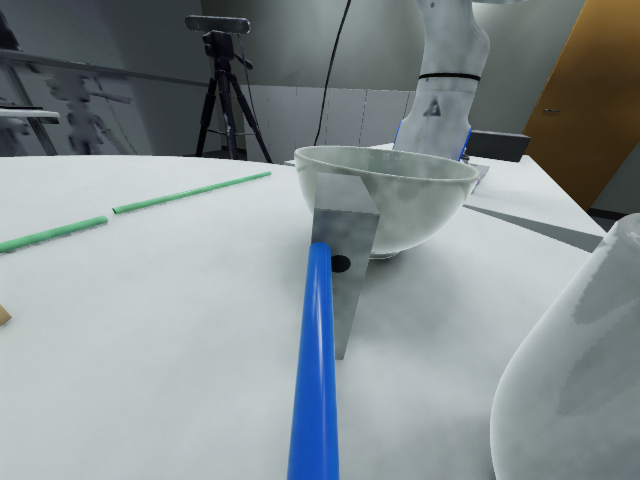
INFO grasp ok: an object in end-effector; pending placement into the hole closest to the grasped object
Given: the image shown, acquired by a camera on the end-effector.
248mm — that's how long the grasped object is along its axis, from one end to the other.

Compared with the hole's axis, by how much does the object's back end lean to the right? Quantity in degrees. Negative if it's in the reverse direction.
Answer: -1
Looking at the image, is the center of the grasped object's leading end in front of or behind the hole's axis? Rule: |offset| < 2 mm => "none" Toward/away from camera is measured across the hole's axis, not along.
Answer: In front
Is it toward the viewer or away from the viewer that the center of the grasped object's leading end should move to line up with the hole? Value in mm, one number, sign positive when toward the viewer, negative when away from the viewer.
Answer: -9
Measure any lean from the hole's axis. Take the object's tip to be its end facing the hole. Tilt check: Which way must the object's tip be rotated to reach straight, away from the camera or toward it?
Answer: The tip must be rotated 5° away from the camera.
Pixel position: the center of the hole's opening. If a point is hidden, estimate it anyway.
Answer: [338, 264]
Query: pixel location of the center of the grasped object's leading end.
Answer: [319, 250]
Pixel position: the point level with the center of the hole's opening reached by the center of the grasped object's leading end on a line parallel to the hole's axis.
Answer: [319, 245]
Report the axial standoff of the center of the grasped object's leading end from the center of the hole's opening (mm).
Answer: 3 mm
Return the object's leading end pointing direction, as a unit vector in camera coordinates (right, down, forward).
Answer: [0.02, -0.58, 0.82]
